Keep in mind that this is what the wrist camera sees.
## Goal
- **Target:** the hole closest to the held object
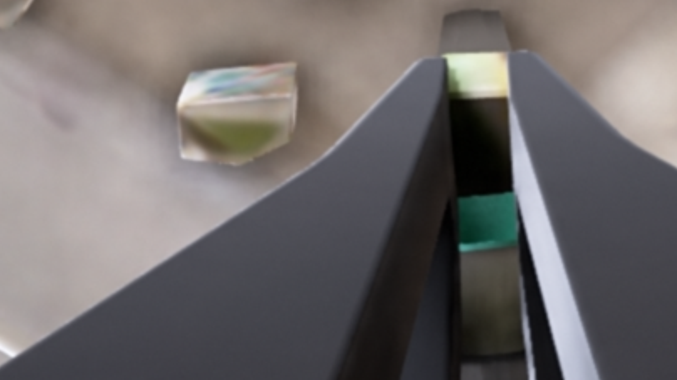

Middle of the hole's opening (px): (484, 215)

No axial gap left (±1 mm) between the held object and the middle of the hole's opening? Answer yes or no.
No
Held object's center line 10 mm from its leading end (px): (478, 93)
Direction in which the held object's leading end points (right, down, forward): [0.07, 0.90, 0.43]
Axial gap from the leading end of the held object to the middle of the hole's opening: 8.7 mm

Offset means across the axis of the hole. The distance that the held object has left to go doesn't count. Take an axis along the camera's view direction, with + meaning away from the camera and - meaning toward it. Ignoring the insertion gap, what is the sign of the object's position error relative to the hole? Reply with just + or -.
-

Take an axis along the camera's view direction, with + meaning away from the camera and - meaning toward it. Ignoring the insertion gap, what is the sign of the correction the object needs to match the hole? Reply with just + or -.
+

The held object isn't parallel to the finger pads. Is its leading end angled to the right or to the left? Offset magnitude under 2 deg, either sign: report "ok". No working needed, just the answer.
ok
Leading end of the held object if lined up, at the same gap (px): (478, 151)

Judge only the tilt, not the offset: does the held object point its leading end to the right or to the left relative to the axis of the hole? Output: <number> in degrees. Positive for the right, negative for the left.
-1

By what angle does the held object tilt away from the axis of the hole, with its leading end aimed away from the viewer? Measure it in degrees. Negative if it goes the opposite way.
-1

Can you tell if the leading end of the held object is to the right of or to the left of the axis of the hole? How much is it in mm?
Right, 0.4 mm
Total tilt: 1 deg
